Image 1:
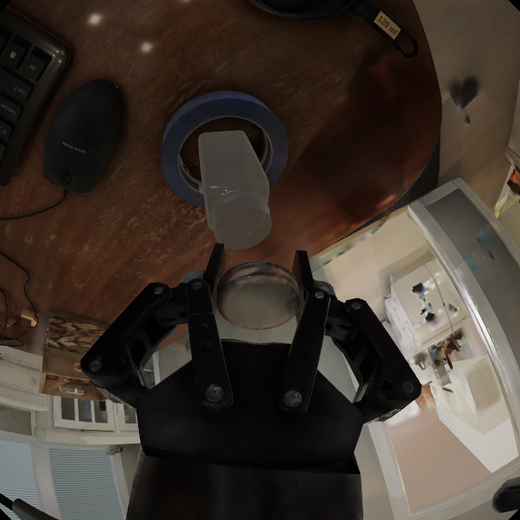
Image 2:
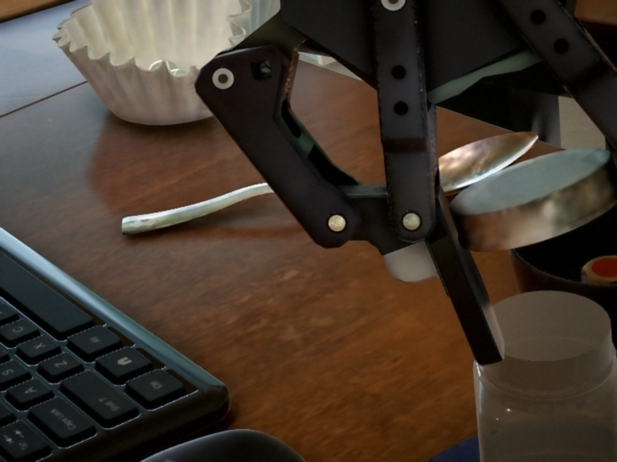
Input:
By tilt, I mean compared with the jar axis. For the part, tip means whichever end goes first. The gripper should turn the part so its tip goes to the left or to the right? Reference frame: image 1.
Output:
So the tip goes to the left.
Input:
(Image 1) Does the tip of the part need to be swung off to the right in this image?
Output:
No.
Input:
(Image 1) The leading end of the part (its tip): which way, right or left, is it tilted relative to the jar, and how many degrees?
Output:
Right, 11.4°
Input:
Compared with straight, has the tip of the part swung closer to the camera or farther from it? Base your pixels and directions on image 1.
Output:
farther
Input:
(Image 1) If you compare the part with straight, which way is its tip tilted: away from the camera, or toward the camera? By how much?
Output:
Away from the camera, 16.4 degrees
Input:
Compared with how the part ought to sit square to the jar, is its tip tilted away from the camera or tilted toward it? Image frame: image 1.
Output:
Away from the camera
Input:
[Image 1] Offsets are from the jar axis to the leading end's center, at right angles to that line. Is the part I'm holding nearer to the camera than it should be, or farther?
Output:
It's farther than it should be.
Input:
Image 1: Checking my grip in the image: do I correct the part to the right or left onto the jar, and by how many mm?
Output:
Right, 2 mm
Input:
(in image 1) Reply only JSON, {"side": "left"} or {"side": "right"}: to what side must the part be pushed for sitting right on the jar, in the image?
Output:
{"side": "right"}
